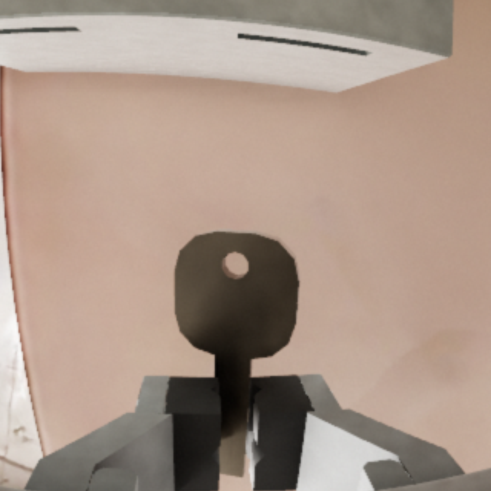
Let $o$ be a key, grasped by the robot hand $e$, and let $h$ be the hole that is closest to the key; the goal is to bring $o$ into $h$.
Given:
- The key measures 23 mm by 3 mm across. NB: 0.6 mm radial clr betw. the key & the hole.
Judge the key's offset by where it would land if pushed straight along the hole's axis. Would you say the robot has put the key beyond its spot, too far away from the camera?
No
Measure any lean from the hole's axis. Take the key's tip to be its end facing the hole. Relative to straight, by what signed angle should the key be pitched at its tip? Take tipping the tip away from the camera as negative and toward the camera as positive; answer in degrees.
+2°
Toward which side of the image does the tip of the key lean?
Left
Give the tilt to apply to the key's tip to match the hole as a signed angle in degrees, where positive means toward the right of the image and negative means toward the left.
+5°
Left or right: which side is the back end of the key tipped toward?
Right
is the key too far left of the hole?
yes
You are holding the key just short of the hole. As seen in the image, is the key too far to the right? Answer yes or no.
No
